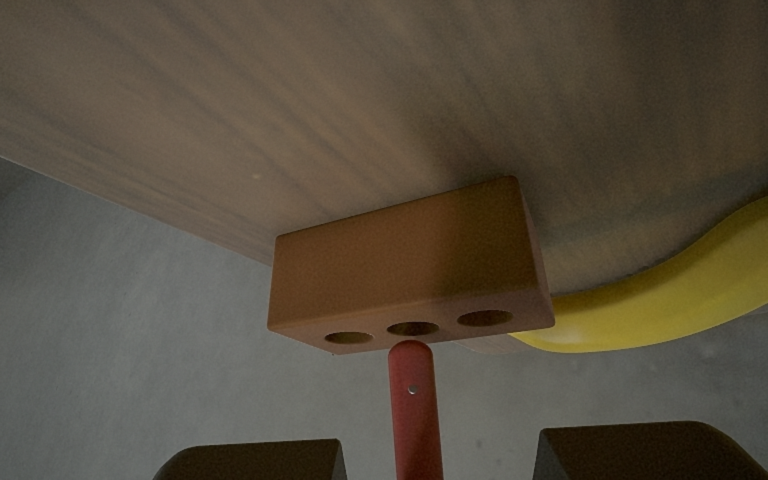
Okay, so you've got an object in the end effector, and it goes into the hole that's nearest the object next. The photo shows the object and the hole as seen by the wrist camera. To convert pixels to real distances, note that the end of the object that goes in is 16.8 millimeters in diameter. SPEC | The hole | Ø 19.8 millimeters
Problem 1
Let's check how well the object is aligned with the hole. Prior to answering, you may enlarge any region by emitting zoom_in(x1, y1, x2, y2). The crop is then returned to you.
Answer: zoom_in(320, 270, 530, 480)
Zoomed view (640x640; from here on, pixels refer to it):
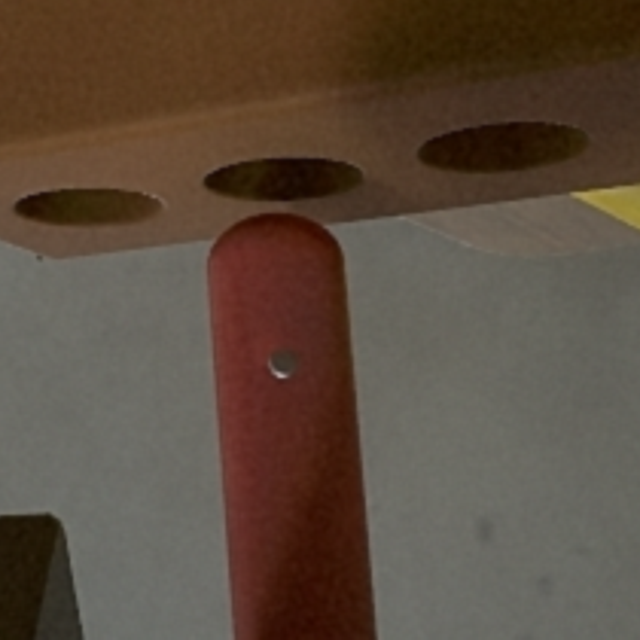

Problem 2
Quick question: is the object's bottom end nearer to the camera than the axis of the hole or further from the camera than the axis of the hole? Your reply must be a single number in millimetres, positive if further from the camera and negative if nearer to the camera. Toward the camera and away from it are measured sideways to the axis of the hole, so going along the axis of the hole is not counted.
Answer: -1.6

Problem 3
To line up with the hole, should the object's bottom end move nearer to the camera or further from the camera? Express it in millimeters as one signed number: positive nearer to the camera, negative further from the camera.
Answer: -1.6

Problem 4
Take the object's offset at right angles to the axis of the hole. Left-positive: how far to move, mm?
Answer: -1.7 mm

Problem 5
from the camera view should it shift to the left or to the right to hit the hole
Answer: to the right

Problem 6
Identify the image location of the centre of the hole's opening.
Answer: [283, 179]

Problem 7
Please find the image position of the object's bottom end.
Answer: [271, 217]

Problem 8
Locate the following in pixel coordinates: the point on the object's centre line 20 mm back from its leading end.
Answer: [285, 388]

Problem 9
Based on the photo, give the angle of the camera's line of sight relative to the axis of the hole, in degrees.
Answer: 75

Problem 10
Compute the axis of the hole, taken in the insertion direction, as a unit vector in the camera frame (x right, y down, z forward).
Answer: [-0.04, -0.89, 0.45]

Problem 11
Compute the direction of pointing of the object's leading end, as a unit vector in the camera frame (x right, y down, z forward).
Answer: [-0.05, -0.88, 0.47]

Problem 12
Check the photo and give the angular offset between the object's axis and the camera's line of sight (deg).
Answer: 75

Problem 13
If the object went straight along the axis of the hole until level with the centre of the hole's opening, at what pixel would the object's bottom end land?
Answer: [269, 176]

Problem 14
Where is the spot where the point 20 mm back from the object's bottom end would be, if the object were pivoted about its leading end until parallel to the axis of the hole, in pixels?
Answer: [282, 389]

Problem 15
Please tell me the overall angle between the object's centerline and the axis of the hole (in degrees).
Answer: 2
